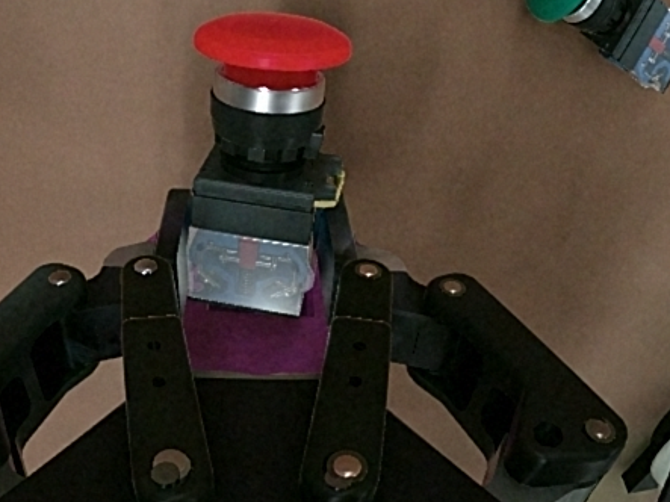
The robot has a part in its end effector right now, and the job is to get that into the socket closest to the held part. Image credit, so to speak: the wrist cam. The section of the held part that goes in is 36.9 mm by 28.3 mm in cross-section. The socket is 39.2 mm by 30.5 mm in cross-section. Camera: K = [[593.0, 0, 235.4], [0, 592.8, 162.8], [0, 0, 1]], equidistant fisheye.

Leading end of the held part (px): [251, 284]
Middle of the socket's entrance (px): [261, 285]
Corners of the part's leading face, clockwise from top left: [210, 250], [308, 266], [297, 322], [187, 303]
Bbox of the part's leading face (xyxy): [187, 250, 308, 322]
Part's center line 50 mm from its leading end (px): [264, 132]
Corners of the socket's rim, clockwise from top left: [212, 256], [309, 263], [314, 317], [206, 310]
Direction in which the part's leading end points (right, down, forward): [-0.06, 0.89, 0.44]
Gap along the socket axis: 30.0 mm
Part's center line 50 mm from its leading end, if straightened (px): [266, 139]
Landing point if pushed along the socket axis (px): [244, 349]

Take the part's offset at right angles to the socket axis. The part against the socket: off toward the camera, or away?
toward the camera

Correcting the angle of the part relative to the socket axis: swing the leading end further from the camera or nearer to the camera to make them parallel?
Further

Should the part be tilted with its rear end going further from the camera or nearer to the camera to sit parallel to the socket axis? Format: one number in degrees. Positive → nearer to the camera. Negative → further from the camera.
4

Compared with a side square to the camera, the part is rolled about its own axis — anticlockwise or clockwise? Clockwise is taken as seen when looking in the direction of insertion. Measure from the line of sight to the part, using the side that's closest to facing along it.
Clockwise

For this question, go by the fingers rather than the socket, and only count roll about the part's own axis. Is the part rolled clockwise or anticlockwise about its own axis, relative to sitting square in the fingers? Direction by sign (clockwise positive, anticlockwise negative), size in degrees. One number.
10

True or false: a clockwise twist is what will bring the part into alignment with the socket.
False

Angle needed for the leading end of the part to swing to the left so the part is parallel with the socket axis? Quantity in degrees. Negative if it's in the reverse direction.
1
